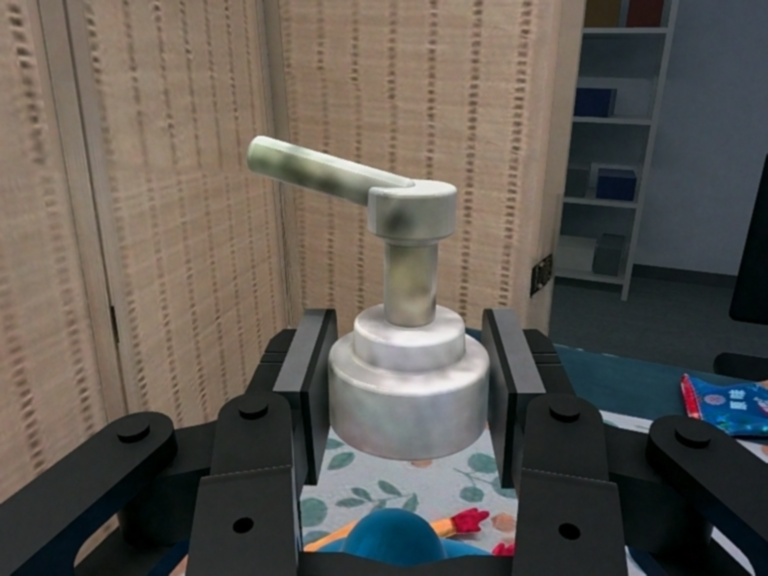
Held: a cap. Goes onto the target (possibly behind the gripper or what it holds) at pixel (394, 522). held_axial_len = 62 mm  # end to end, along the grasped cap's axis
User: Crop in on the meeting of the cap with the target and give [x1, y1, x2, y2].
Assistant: [160, 136, 600, 576]
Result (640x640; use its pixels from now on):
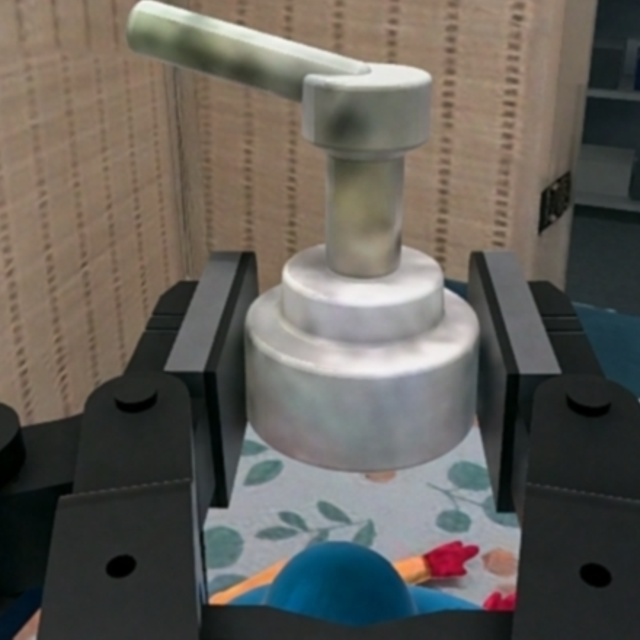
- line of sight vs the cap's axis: 58.6 degrees
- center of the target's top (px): (341, 561)
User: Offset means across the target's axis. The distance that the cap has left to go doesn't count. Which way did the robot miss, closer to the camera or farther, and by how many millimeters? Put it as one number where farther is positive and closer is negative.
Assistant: -11.2 mm
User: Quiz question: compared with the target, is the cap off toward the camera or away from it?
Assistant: Toward it
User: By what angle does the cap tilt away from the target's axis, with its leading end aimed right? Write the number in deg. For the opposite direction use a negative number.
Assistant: 1.0
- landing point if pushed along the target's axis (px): (351, 607)
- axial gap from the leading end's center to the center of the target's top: 40.3 mm
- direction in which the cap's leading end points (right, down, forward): [-0.01, 0.94, 0.33]
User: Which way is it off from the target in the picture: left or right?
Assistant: Right
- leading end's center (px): (359, 407)
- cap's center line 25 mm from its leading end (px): (363, 261)
